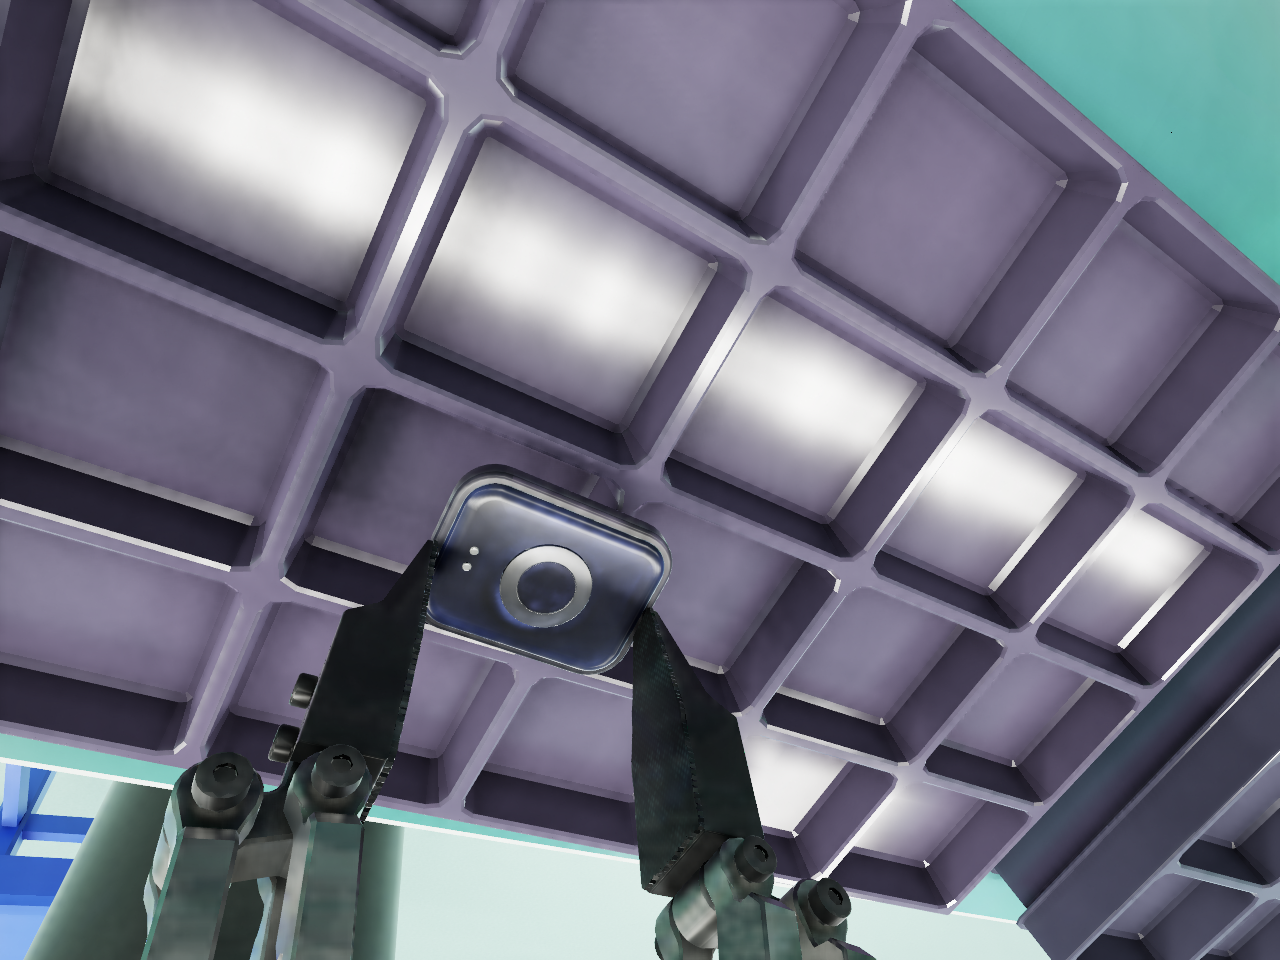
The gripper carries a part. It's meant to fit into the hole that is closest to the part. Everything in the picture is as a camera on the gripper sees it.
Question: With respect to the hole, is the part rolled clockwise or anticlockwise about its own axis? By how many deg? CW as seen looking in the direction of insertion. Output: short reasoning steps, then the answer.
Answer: Across its leading end, its midline runs from (436, 525) to (640, 601)
Matched to the hole, that would run from (436, 524) to (640, 602)
So it's rolled about 1° anticlockwise
Final answer: anticlockwise, 1°

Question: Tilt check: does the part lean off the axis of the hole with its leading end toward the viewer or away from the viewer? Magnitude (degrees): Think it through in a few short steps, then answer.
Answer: If it were straight, the part would be seen about 34° from end-on
It's seen about 27° from end-on
Its back end leans 34 - 27 = 7° toward the viewer, so its leading end points away from the viewer
Final answer: away, 7°

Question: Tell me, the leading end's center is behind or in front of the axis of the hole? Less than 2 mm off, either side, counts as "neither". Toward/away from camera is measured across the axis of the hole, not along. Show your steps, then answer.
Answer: Leading end at (543, 565), hole at (456, 534)
Gap along the axis ≈ 17.0 mm
Pushed straight in, it lands at (536, 528)
Its miss has a component of 1.5 px away from the viewer
Scale that way ≈ 3.52 px/mm
Offset = 1.5 / 3.52 = 0.4 mm
Final answer: neither

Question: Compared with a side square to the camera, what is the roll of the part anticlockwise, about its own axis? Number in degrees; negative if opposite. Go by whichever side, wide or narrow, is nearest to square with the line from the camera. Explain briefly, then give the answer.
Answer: Across its leading end, its midline runs from (436, 525) to (640, 601)
Square to the camera, that would run from (429, 584) to (652, 547)
So it's rolled about 33° clockwise
Final answer: -33

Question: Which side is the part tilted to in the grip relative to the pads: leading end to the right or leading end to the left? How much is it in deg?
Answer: 0°
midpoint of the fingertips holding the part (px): (541, 581)
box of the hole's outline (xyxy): [272, 377, 631, 658]
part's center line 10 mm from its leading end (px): (546, 586)
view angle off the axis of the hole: 31°
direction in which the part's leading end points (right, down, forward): [-0.18, -0.35, 0.92]
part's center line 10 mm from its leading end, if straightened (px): (547, 590)
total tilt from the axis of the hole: 6°
